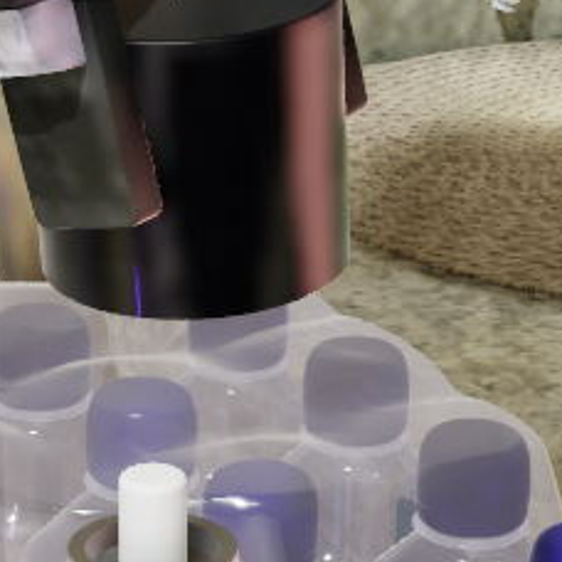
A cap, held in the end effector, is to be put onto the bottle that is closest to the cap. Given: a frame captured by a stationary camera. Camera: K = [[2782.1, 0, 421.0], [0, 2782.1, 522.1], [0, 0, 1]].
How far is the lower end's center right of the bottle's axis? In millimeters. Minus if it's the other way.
7.5

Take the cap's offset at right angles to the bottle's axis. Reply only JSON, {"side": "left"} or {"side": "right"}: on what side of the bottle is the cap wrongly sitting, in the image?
{"side": "right"}

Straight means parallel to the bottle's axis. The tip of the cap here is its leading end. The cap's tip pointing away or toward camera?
away

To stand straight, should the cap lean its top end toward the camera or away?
away

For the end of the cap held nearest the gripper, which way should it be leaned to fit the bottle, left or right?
right

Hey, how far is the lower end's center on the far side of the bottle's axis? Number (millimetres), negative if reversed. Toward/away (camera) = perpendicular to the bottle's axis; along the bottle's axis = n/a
-2.5

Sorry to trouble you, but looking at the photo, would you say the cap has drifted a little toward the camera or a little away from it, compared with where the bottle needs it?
toward

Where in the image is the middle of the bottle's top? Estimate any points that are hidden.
(152, 474)

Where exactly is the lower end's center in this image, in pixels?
(196, 256)

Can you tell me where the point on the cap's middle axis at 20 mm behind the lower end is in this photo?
(189, 144)

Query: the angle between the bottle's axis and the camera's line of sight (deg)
66°

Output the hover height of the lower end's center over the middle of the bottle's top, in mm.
40.9 mm

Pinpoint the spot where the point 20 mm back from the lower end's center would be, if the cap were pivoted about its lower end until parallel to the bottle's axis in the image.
(196, 141)

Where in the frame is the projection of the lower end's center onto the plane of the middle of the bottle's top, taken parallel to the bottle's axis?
(196, 479)
